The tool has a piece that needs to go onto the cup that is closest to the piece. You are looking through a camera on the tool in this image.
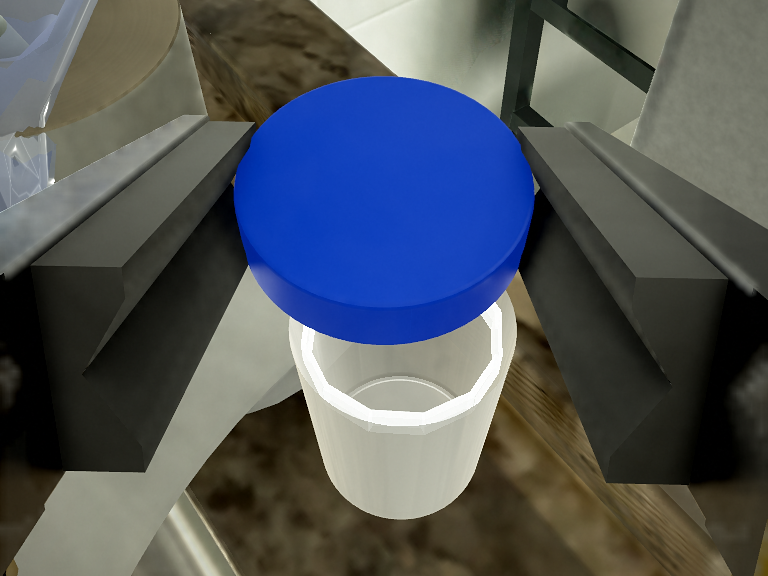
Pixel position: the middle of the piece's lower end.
[383, 220]
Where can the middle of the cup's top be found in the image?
[402, 328]
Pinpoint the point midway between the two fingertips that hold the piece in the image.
[385, 182]
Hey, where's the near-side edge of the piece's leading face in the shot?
[382, 345]
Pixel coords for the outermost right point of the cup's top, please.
[504, 328]
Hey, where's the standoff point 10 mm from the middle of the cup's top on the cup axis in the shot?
[403, 298]
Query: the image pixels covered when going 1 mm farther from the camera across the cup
4.3
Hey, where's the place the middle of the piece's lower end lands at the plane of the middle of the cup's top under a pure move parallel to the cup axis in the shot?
[385, 327]
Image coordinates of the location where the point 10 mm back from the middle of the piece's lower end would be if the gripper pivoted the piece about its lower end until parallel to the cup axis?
[383, 177]
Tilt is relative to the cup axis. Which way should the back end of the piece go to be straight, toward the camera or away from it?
Away from the camera, by 3.0°.
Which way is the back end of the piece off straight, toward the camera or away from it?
Toward the camera, by 3.0°.
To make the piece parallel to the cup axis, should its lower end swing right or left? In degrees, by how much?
0.8 degrees right
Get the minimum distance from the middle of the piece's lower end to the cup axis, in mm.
3.4
